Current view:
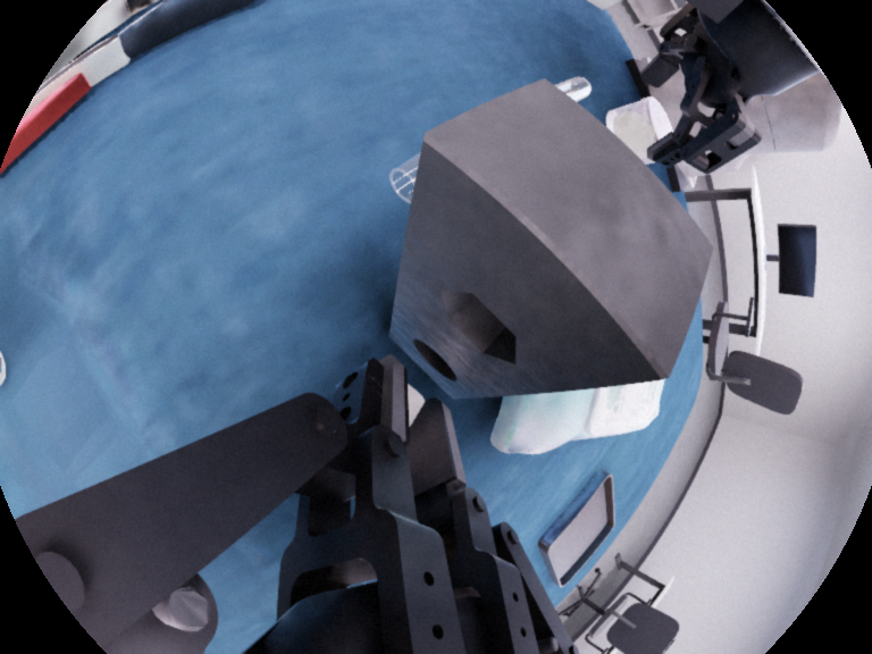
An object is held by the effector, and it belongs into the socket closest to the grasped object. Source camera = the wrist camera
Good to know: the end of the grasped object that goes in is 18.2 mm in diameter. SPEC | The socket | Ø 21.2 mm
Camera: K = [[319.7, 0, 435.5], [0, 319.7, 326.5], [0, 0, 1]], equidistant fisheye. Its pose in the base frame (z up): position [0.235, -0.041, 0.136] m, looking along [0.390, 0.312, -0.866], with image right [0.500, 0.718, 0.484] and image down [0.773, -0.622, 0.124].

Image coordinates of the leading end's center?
(407, 388)
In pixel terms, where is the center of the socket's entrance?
(434, 360)
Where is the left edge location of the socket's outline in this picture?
(412, 339)
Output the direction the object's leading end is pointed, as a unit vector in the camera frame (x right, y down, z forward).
[0.56, -0.73, 0.39]
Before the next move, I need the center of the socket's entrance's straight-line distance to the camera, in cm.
11.3 cm
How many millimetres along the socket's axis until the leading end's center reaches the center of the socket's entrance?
13 mm
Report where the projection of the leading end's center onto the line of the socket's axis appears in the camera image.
(408, 387)
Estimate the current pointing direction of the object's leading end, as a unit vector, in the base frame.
[-0.14, 0.98, -0.16]
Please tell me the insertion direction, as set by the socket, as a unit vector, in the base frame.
[-0.07, 1.00, 0.00]
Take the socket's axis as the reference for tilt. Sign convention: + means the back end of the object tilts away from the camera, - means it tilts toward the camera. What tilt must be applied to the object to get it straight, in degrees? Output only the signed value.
+6
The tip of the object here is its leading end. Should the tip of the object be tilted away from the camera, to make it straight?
No
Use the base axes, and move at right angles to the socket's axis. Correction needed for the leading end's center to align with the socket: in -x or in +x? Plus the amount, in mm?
-x, 2 mm
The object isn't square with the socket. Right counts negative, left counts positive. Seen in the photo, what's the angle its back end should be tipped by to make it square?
8°
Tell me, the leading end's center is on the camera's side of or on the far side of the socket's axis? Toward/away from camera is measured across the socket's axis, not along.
Far side
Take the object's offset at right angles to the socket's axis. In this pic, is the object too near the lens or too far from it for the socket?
Too far
